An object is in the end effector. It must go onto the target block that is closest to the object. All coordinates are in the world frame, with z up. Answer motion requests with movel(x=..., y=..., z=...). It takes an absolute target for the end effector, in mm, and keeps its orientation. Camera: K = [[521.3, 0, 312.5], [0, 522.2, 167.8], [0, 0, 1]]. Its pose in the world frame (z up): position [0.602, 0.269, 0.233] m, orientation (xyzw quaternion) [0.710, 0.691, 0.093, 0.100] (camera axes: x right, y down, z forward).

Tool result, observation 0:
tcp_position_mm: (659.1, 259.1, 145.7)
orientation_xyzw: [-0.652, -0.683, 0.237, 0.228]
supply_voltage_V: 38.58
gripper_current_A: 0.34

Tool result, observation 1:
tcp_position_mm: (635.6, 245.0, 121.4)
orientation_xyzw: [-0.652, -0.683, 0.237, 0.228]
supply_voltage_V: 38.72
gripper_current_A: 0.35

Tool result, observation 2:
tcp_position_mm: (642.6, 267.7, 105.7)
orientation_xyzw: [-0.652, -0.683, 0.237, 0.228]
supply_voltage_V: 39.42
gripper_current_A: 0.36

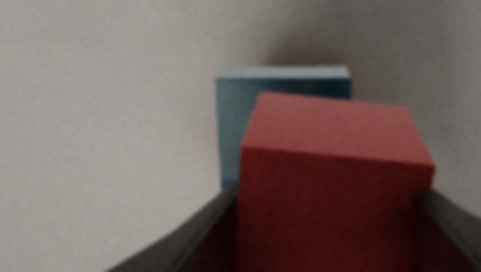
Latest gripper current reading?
0.36 A
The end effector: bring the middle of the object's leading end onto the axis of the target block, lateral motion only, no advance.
movel(x=638.3, y=255.9, z=105.7)
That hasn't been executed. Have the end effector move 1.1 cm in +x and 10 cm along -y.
movel(x=653.6, y=167.7, z=105.7)
